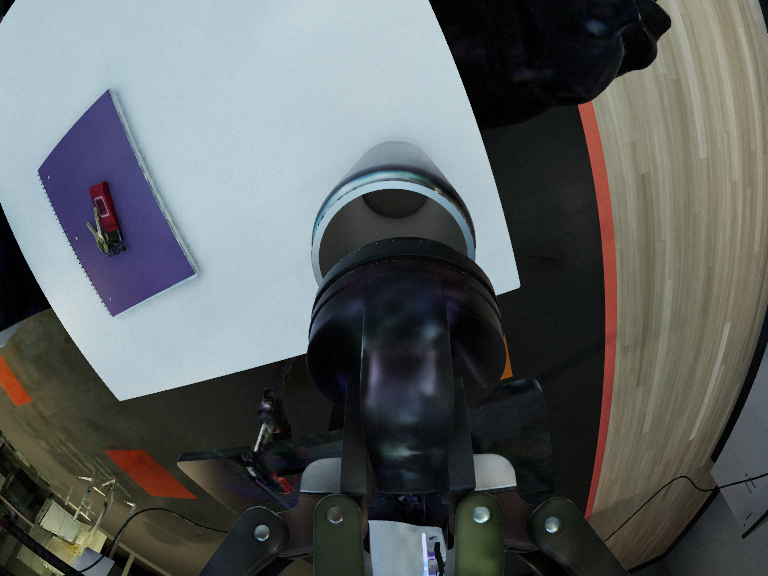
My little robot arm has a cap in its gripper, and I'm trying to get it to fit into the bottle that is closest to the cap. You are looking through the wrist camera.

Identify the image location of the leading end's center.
(405, 305)

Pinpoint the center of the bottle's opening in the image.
(393, 262)

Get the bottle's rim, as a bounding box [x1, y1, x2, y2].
[318, 188, 467, 325]

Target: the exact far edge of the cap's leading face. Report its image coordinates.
(405, 356)

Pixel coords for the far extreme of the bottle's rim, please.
(394, 325)

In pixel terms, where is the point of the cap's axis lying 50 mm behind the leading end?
(407, 403)

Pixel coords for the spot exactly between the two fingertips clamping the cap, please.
(406, 392)

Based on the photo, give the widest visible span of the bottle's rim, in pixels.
149 px

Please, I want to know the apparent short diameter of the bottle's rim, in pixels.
137 px

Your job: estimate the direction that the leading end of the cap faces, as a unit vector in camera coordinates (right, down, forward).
[0.03, -0.63, 0.78]

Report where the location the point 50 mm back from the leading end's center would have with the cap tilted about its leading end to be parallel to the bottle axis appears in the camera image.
(408, 384)

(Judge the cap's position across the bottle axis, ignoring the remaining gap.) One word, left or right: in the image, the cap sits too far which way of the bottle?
right

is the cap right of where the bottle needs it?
yes

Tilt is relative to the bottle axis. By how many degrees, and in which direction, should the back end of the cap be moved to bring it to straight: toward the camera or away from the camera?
11.5°, toward the camera

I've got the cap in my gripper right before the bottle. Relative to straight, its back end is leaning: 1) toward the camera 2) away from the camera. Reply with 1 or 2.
2

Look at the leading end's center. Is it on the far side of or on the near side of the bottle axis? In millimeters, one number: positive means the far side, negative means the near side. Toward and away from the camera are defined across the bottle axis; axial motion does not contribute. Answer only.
12.8
